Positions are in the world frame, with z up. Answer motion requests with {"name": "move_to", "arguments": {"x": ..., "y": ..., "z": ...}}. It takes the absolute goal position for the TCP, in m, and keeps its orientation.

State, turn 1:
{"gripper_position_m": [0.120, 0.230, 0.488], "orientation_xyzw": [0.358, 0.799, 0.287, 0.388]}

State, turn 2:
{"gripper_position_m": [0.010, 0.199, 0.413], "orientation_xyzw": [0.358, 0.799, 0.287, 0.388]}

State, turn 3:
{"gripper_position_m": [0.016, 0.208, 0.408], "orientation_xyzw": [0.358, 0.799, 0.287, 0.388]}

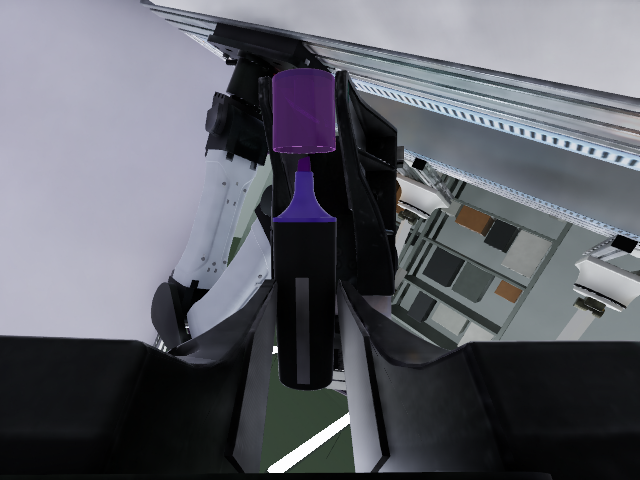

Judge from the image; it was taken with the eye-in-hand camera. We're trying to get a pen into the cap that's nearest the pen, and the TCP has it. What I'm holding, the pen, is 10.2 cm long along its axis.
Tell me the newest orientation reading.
[0.358, 0.799, 0.287, 0.388]
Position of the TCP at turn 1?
[0.120, 0.230, 0.488]
